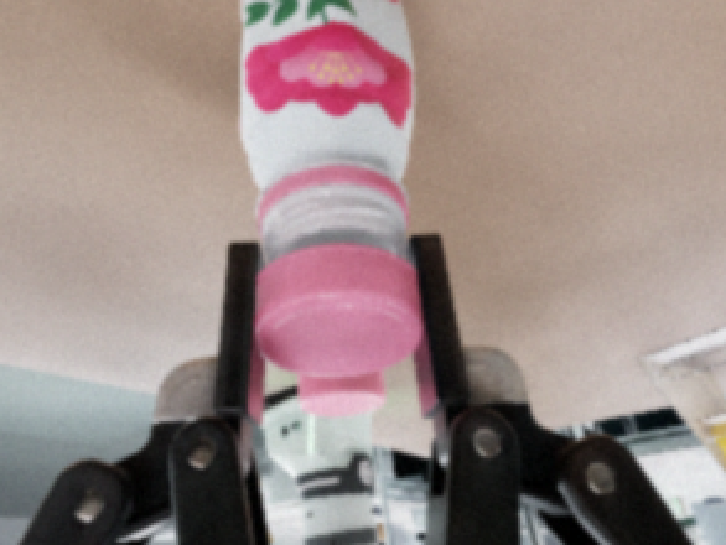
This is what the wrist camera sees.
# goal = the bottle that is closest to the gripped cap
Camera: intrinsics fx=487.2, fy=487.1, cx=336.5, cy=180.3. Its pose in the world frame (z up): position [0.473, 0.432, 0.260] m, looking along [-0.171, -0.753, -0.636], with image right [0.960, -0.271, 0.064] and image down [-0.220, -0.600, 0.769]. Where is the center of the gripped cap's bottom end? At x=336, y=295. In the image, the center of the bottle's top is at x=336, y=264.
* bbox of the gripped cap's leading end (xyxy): [250, 243, 422, 336]
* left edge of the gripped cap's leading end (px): x=251, y=300
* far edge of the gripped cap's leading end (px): x=339, y=336
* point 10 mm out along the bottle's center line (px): x=339, y=300
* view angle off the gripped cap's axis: 58.1°
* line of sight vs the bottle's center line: 60.2°
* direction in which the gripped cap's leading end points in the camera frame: [-0.04, -0.70, 0.71]
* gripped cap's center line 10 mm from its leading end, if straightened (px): x=339, y=336
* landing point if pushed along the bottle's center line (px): x=334, y=263
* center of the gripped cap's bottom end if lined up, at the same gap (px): x=338, y=296
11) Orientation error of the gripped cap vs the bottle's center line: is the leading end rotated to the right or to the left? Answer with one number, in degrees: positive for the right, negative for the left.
+1.0
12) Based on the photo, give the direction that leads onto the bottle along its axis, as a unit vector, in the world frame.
[0.00, 0.00, -1.00]
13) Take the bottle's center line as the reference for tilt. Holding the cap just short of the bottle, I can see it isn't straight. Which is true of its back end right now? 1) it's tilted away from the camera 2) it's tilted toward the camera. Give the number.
2
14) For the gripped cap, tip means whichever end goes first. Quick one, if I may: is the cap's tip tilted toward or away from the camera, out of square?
Away
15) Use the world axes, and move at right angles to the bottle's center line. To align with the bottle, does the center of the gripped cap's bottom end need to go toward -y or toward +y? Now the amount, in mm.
-y, 0.5 mm
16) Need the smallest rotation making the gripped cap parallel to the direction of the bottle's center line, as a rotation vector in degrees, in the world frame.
[6, 0, 0]
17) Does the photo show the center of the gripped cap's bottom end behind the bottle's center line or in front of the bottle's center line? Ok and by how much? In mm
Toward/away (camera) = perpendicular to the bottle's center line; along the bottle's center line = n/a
in front, 0.4 mm
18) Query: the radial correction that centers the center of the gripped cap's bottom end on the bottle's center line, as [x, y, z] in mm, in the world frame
[0.3, -0.5, 0.0]
